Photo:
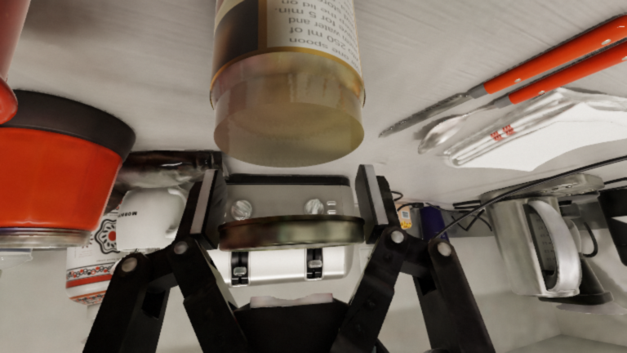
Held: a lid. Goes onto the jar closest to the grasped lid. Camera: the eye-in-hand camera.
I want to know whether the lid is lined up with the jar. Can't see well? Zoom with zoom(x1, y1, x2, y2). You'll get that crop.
zoom(150, 30, 440, 320)
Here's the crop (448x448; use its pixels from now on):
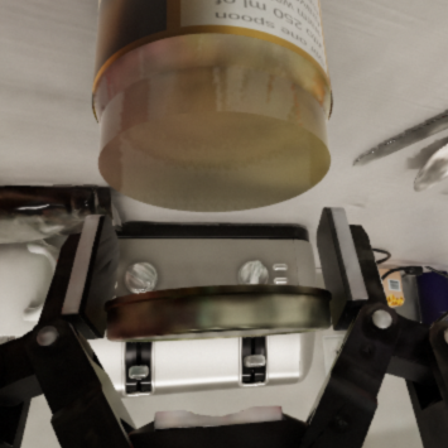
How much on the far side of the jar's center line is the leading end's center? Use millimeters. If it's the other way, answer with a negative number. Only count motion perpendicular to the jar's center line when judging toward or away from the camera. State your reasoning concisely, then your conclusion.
Leading end at (220, 301), jar at (217, 175)
Gap along the axis ≈ 34.0 mm
Pushed straight on, it lands at (217, 208)
Its miss has a component of 32.8 px farther from the camera
Scale that way ≈ 1.13 px/mm
Offset = 32.8 / 1.13 = 29.0 mm
So: 29.0
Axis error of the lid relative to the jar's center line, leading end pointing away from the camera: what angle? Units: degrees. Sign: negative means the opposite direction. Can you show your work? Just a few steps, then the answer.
If it were straight, the lid would be seen about 83° from end-on
It's seen about 84° from end-on
Its back end leans 84 - 83 = 1° farther from the camera, so its leading end points closer to the camera
So: -1
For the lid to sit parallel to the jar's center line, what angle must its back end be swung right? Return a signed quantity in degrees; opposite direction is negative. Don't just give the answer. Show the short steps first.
Leading end at (220, 301)
10 mm back along its center line: (221, 331)
If it were straight, that would be at (221, 331)
The difference has a component of 0.0 px right
At about 2.99 px/mm, that's 0.0 / 2.99 = 0.0 mm
Its back end leans asin(0.0 / 10) = 0° that way
So: 0
